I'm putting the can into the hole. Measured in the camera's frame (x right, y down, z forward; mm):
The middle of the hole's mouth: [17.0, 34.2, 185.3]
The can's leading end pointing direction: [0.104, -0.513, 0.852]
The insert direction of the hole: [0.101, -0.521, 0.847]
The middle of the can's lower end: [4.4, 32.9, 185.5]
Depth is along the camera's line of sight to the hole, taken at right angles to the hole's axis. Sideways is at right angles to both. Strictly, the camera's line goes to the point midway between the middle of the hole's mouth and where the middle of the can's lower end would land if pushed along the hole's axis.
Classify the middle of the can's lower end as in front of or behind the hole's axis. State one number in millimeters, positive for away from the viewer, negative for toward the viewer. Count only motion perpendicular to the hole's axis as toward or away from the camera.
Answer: -0.6

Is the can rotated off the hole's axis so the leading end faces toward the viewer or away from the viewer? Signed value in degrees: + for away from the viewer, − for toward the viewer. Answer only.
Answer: 1

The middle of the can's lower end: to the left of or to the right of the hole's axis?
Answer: left
